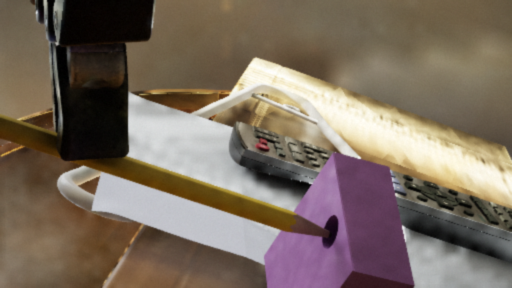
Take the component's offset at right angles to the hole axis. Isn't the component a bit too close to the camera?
Yes
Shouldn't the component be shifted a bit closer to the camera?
No
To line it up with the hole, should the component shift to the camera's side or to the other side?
the other side
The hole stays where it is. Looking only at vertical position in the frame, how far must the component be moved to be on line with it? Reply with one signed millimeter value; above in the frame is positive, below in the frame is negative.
+1 mm
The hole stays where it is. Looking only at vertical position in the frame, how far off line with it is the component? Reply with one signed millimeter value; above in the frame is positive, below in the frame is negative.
-1 mm
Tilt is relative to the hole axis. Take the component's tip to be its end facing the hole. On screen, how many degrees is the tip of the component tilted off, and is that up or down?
3.8°, down
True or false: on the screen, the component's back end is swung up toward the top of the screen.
True
